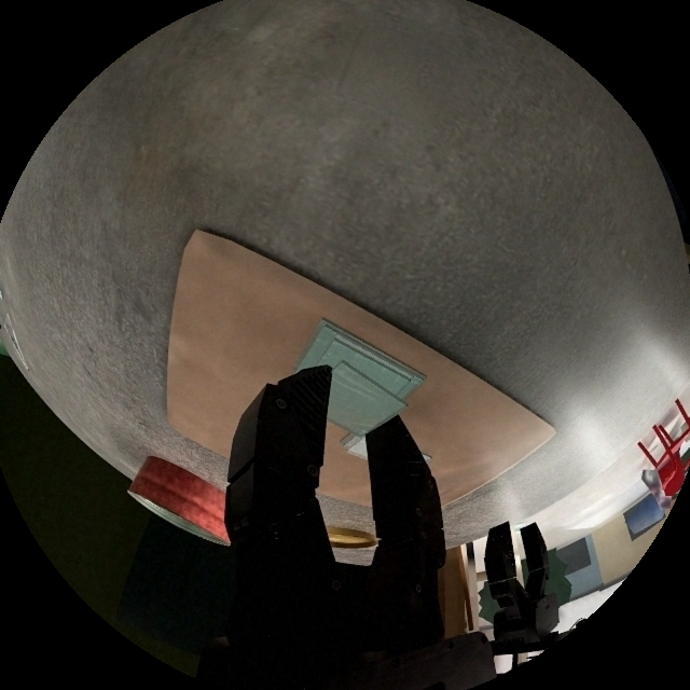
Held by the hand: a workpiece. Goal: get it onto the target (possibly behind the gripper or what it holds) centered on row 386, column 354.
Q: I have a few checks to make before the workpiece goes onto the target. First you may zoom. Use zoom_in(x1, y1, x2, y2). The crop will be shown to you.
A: zoom_in(260, 280, 430, 450)
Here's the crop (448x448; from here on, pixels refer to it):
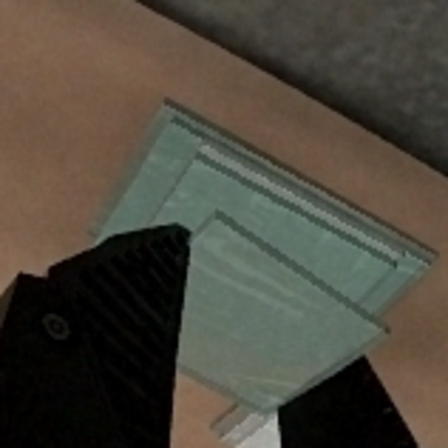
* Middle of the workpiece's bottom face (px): (244, 324)
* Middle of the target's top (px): (249, 280)
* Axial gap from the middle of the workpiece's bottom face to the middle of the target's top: 8.2 mm
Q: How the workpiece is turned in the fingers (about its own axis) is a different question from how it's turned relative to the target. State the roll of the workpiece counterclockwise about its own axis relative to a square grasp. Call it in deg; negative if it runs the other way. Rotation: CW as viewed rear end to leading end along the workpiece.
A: 2.3
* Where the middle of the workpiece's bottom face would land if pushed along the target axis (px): (247, 299)
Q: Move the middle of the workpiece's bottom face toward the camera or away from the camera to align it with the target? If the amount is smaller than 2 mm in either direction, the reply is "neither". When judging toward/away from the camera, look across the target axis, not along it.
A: Toward
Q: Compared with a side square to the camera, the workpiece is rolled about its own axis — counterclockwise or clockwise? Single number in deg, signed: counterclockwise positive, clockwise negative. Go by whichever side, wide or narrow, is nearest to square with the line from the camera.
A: -34.7
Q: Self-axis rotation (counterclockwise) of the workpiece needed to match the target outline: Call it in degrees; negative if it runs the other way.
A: 7.4
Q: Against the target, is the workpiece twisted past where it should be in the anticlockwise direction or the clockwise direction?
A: clockwise
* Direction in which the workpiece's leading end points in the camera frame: [0.10, -0.55, 0.83]
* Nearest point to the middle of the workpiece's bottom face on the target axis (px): (247, 305)
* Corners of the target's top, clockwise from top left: (195, 157), (400, 270), (290, 372), (107, 286)
